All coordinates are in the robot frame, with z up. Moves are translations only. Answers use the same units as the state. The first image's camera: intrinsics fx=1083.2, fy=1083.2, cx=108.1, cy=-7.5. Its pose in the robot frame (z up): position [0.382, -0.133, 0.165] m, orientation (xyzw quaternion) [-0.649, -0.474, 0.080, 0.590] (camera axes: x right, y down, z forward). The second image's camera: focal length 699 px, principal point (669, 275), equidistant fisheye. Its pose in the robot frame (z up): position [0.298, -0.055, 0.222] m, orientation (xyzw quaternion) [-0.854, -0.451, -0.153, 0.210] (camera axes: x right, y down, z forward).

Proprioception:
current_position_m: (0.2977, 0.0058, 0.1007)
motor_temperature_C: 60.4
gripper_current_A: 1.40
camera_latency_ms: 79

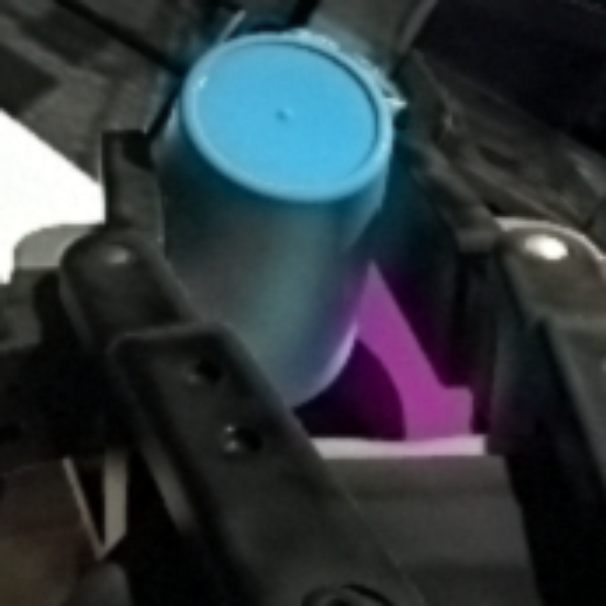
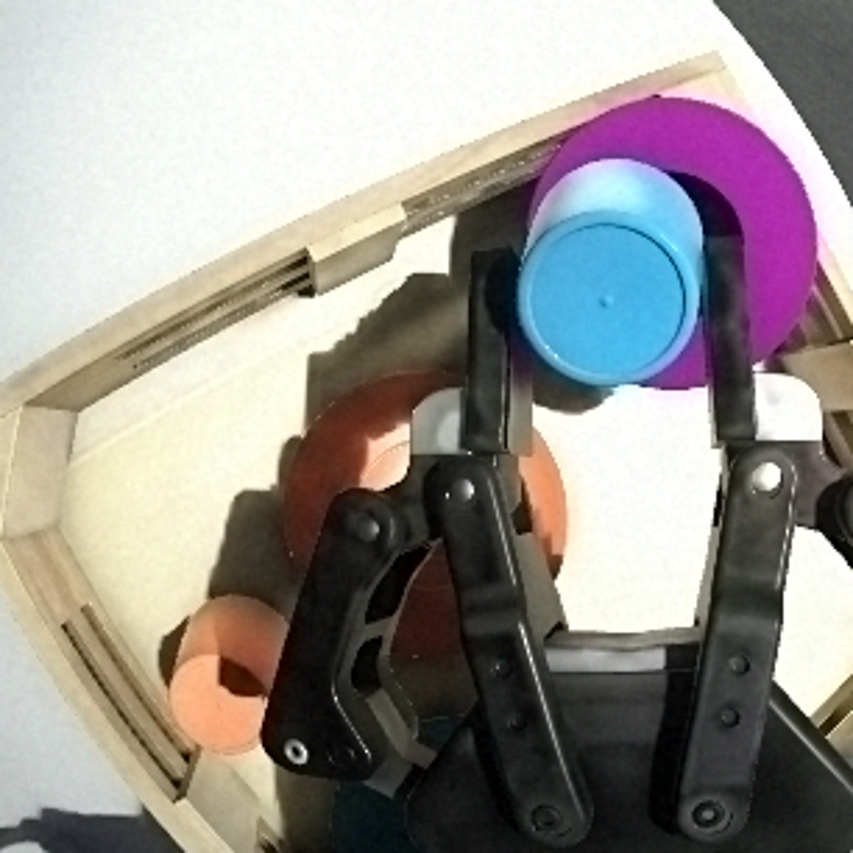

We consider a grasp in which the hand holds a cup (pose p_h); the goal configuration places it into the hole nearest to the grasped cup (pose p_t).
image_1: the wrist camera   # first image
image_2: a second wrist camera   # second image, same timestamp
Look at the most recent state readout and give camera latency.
79 ms

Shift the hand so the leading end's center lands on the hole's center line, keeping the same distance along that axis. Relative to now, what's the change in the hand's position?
(0.0082, 0.0031, 0.0027)
